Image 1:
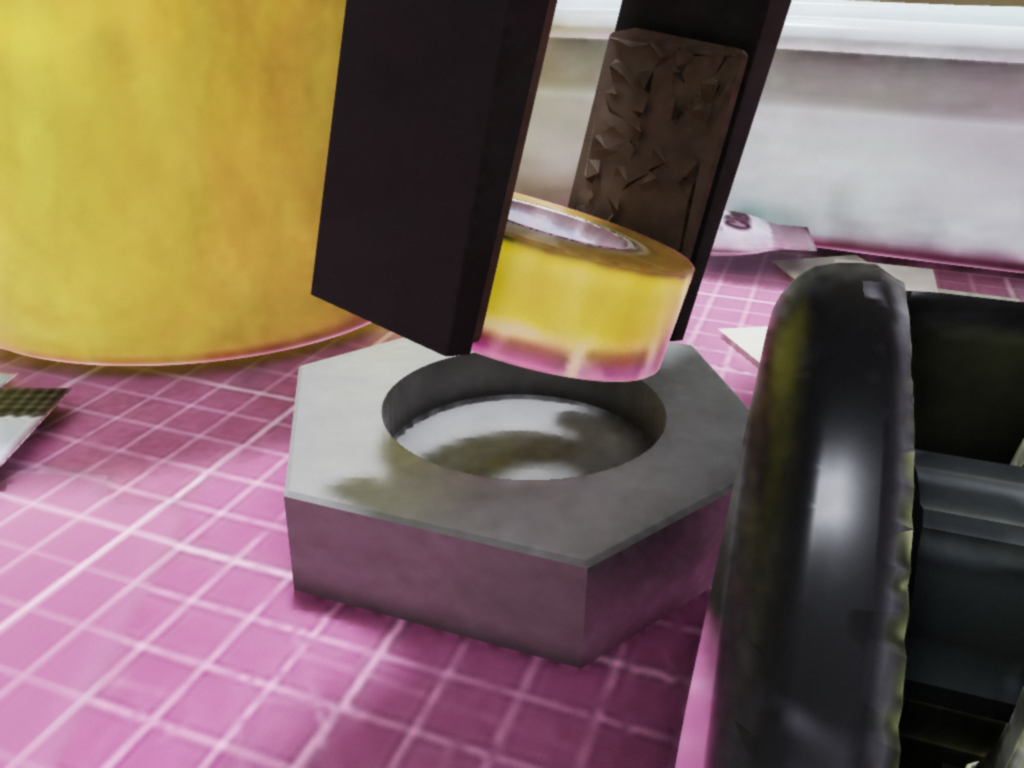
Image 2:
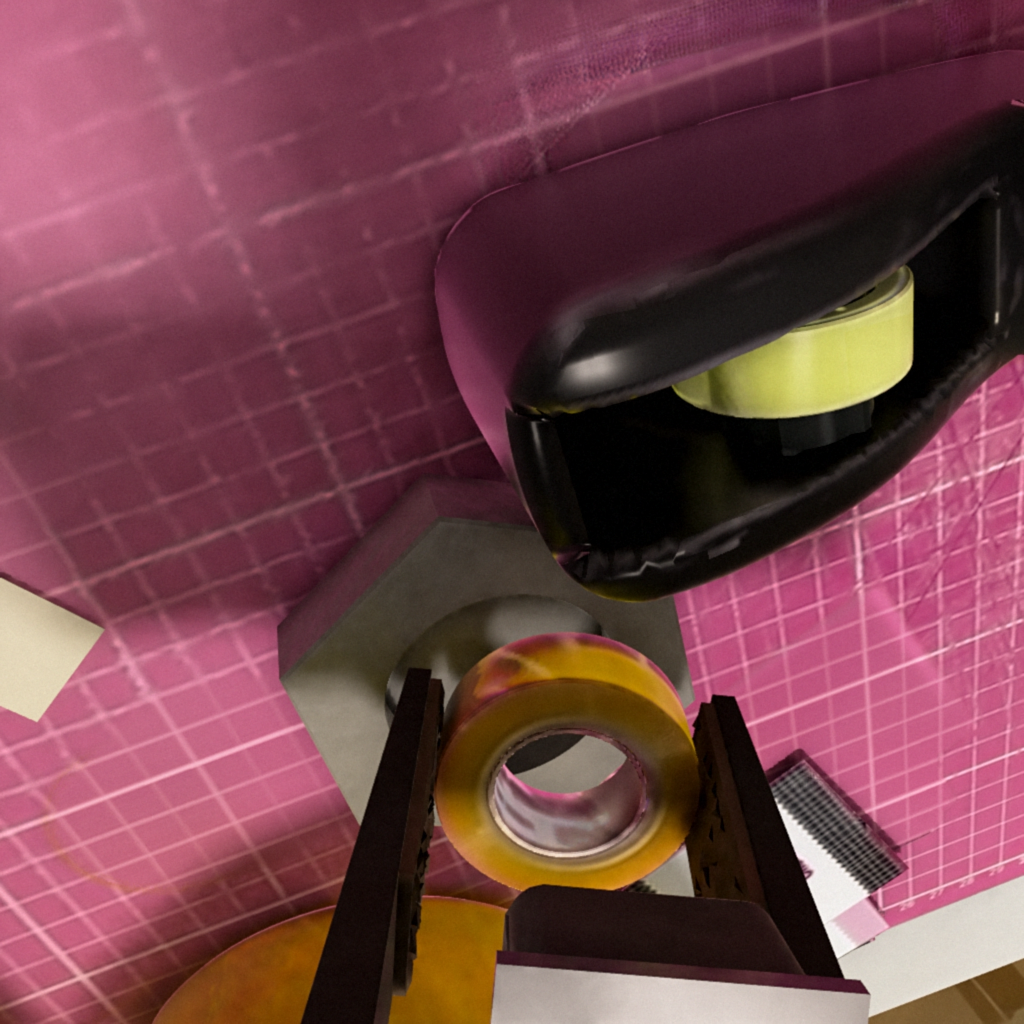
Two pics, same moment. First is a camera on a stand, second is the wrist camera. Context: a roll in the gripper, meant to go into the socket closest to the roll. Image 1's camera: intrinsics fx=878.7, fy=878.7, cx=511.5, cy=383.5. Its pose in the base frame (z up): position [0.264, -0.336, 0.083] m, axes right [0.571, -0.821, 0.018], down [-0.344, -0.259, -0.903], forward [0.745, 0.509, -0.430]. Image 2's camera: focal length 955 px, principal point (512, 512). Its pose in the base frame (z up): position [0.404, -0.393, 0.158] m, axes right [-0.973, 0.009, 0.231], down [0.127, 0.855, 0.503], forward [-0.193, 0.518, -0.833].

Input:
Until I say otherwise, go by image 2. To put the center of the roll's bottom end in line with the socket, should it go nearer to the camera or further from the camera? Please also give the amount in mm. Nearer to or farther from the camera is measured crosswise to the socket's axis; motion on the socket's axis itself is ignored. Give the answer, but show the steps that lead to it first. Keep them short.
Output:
Image 2: leading end at (563, 738), socket at (503, 692)
Image 1: leading end at (516, 321), socket at (523, 405)
Let g be the gap along the axis, d the offset away from image 2's camera, and s the offset to the right in image 2
s ≈ 7.7 mm
In image 2 it looks 11.5 mm out along the axis: 0.69 g + 0.73 d - 0.02 s = 11.5
In image 1 it looks -1.4 mm across the axis (right is positive): -0.95 d - 0.32 s = -1.4
Solving: g = 18.1 mm, d = -1.1 mm
Answer: further, 1.1 mm
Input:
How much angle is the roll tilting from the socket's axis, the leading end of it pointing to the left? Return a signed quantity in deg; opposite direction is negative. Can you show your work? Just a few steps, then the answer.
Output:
Leading end at (563, 738)
10 mm back along its center line: (566, 773)
If it were straight, that would be at (579, 778)
The difference has a component of 10.9 px to the left
At about 5.75 px/mm, that's 10.9 / 5.75 = 1.9 mm
Its back end leans asin(1.9 / 10) = 11° that way, so its leading end points to the right
Answer: -11
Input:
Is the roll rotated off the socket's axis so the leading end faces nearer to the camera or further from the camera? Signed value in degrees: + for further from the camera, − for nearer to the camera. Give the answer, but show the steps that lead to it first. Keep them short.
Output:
If it were straight, the roll would be seen about 47° from end-on
It's seen about 36° from end-on
Its back end leans 47 - 36 = 11° nearer to the camera, so its leading end points further from the camera
Answer: 11
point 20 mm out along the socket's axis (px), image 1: (526, 292)
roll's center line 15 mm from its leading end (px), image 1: (545, 225)
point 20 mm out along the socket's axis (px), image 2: (528, 764)
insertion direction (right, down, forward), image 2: [-0.23, -0.50, 0.83]
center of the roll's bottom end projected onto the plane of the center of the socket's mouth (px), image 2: (538, 674)
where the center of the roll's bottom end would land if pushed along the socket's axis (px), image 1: (514, 426)
